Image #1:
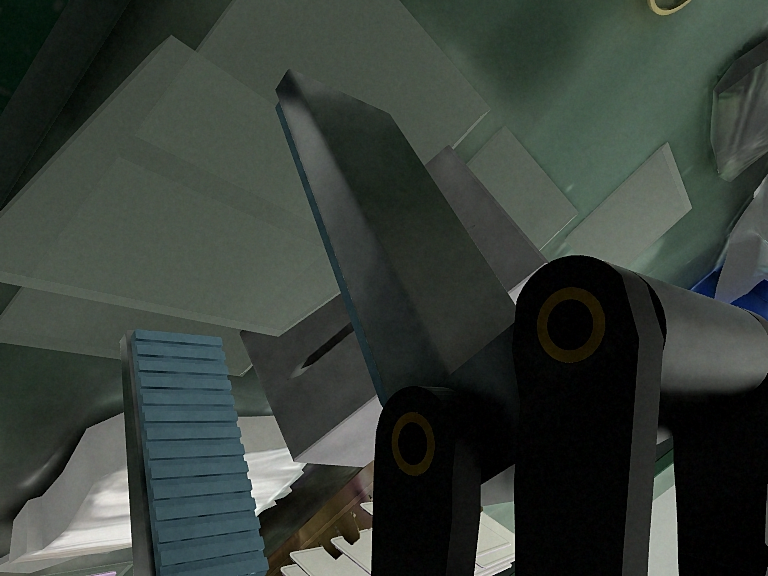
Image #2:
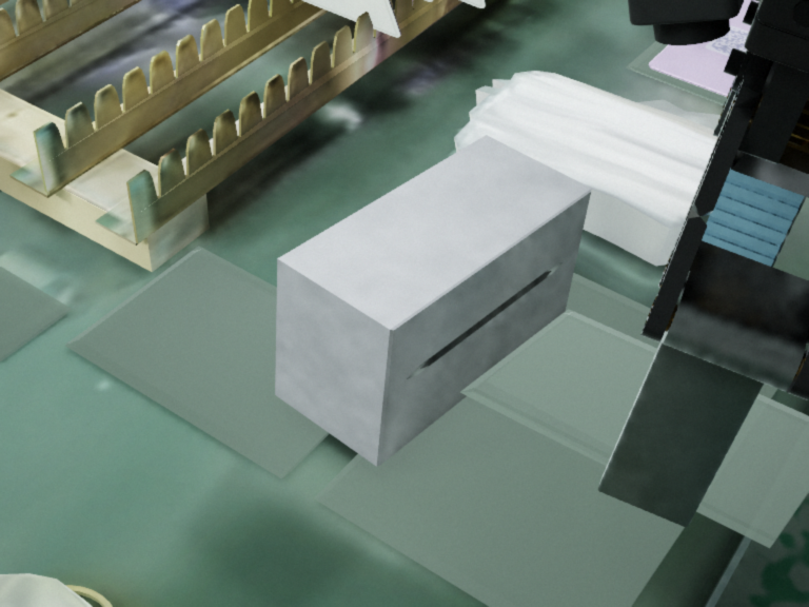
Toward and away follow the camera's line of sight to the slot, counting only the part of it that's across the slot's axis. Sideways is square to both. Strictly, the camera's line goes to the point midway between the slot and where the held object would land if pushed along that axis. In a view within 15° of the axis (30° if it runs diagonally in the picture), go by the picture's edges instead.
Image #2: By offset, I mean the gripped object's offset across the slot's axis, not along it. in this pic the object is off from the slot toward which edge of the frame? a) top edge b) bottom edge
b
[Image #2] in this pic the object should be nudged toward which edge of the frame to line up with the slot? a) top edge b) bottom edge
a
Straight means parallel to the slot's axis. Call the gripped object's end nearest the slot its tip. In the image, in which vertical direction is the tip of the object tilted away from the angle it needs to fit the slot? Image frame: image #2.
Down
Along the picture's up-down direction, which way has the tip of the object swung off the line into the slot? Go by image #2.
Downward
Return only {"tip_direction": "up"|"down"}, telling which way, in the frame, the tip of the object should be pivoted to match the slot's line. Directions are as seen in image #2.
{"tip_direction": "up"}
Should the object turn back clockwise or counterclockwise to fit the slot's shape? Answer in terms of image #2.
counterclockwise
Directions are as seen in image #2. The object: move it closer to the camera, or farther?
Closer
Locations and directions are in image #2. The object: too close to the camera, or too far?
Too far
